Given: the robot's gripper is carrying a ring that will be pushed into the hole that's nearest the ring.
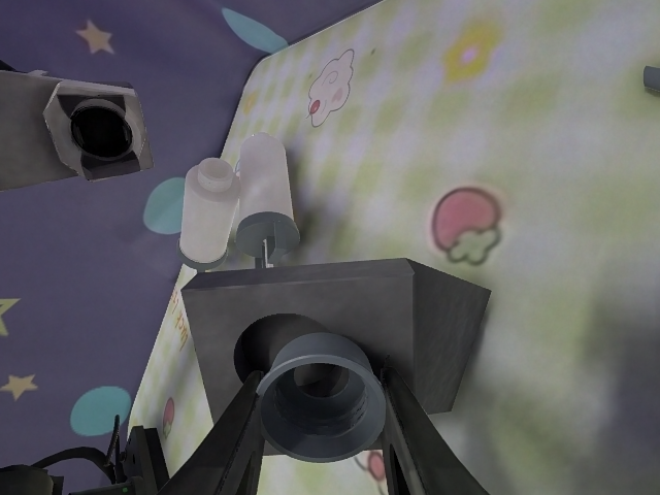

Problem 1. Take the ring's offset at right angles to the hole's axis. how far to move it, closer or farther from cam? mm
closer, 2 mm

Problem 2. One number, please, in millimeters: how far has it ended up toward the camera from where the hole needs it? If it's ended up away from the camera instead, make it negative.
-2 mm

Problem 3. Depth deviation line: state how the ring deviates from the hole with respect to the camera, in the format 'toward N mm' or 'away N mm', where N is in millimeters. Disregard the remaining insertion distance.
away 2 mm

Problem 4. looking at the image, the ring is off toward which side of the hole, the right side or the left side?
the right side

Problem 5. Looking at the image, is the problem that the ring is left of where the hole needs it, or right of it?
It's right of it.
